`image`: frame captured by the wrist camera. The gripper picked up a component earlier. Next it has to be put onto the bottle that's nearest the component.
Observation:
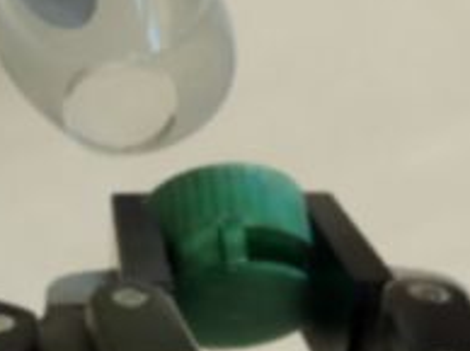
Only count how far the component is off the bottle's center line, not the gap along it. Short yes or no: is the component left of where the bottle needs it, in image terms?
No
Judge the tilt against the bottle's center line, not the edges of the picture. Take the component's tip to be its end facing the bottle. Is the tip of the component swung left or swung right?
It's swung right.
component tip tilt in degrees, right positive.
3
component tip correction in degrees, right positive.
-3
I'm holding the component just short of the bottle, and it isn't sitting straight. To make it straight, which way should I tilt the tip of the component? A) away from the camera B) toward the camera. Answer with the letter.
A
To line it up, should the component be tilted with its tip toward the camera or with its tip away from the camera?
Tilt it 14° with its tip away from the camera.
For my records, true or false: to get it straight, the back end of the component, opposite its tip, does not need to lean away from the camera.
True
